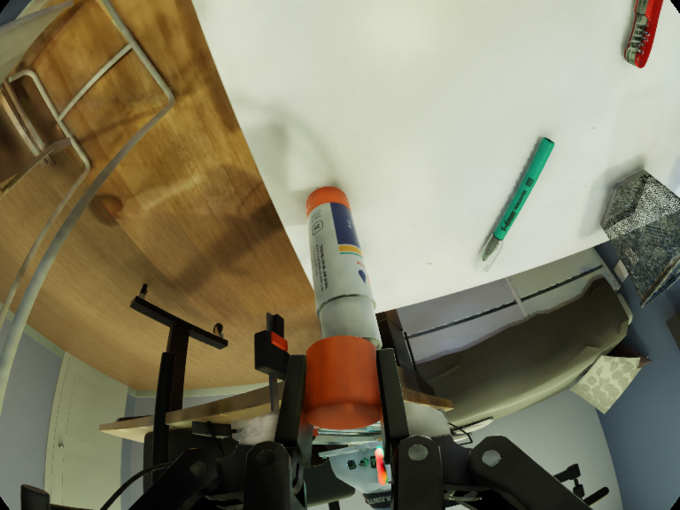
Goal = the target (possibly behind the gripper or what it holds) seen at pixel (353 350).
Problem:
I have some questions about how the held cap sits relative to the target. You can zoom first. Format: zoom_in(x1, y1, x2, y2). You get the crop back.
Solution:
zoom_in(250, 280, 430, 460)
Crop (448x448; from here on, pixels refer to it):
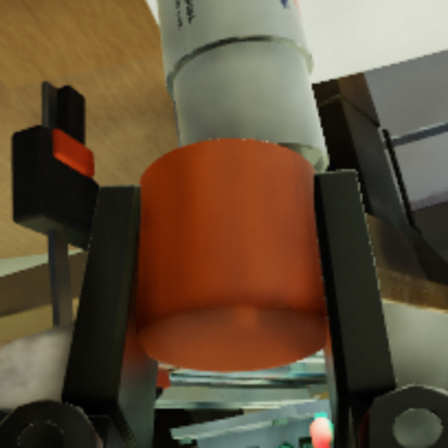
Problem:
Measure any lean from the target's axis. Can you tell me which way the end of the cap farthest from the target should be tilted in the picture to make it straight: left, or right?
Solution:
Right
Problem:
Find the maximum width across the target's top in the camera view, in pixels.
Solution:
145 px
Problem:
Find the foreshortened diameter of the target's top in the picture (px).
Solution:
55 px
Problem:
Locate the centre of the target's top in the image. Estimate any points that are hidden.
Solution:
x=258, y=175
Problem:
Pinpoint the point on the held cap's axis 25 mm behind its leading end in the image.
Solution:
x=235, y=342
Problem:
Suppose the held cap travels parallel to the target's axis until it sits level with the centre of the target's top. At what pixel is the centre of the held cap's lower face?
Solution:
x=224, y=160
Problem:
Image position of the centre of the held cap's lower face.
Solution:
x=229, y=190
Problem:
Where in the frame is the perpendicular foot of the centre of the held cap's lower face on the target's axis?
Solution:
x=263, y=204
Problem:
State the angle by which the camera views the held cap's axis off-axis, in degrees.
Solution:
57 degrees
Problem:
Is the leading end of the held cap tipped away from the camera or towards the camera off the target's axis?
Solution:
Away
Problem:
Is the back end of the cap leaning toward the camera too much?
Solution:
Yes
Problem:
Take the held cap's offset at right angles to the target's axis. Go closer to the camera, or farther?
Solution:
Farther.
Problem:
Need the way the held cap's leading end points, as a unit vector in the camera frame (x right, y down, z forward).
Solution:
[-0.03, -0.59, 0.80]
